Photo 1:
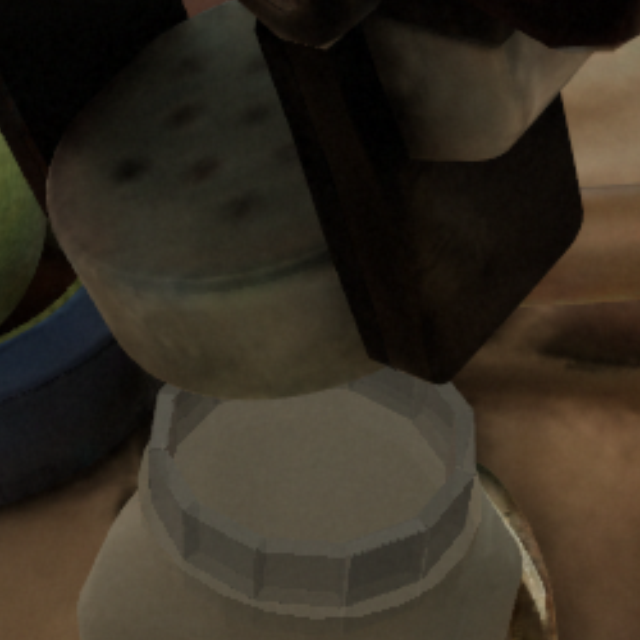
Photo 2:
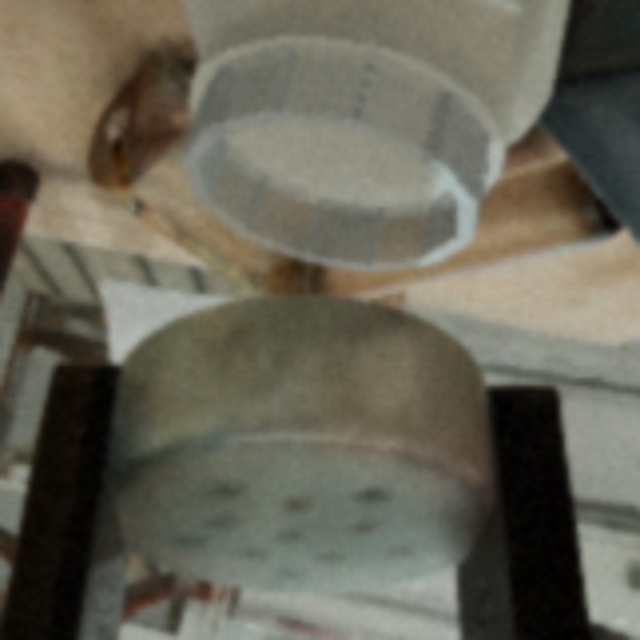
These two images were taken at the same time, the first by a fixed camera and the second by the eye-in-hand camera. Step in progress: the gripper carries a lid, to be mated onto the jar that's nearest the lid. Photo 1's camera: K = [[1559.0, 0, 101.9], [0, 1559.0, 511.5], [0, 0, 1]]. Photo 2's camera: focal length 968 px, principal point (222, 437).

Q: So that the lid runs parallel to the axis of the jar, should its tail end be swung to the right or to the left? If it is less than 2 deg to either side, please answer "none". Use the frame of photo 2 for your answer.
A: left
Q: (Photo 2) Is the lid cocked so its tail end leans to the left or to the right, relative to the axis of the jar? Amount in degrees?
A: right, 11 deg
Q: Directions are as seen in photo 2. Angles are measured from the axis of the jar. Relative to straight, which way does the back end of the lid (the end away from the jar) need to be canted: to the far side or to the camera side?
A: Far side
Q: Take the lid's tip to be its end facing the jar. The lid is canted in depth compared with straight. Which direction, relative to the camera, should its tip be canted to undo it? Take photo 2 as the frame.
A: Toward the camera
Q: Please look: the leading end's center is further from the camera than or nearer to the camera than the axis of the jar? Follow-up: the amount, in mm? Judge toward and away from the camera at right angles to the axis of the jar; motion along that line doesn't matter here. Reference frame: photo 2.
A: nearer, 0.5 mm
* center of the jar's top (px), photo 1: (312, 430)
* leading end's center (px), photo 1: (304, 243)
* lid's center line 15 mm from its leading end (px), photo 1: (255, 127)
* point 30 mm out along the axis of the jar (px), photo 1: (328, 207)
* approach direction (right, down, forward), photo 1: [0.05, 0.65, 0.76]
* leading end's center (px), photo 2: (296, 401)
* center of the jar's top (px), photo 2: (326, 202)
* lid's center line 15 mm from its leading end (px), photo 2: (294, 523)
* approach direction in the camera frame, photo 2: [0.25, -0.94, 0.23]
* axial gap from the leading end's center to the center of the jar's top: 24.7 mm
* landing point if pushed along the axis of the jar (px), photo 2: (346, 205)
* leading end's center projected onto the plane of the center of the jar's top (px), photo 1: (293, 421)
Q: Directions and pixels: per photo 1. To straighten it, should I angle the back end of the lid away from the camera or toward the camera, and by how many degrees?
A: Away from the camera, 5 degrees
